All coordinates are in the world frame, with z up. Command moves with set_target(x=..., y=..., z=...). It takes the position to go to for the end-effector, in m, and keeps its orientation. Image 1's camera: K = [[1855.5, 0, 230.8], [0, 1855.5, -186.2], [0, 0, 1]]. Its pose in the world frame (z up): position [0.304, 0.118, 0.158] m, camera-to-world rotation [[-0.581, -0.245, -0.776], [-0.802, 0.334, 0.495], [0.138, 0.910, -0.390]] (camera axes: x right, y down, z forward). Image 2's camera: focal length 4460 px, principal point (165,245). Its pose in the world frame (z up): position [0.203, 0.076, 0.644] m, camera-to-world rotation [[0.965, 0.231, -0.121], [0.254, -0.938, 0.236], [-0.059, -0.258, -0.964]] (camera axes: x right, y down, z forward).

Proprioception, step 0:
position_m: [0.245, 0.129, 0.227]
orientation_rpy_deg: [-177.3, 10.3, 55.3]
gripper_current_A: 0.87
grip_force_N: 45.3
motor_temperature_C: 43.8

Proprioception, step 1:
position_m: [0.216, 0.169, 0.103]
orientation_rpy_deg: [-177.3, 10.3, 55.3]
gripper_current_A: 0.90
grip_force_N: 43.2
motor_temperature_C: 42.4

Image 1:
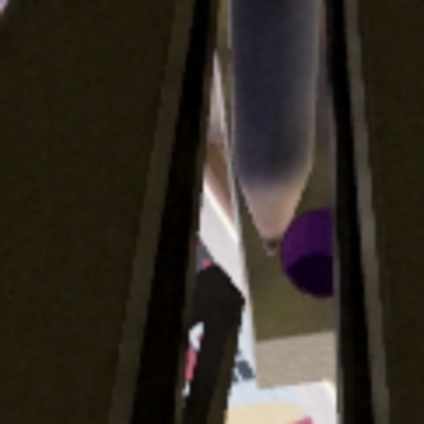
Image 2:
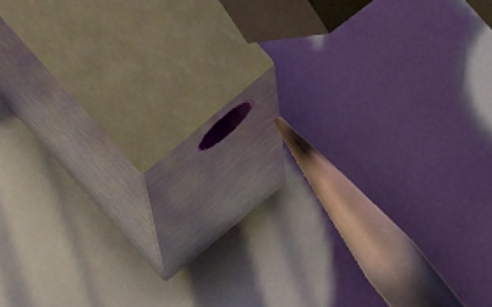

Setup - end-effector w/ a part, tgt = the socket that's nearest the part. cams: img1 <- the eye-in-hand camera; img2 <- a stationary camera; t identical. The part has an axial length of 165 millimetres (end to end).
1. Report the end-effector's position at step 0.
[0.245, 0.129, 0.227]

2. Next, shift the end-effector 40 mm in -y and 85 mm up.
set_target(x=0.216, y=0.129, z=0.188)
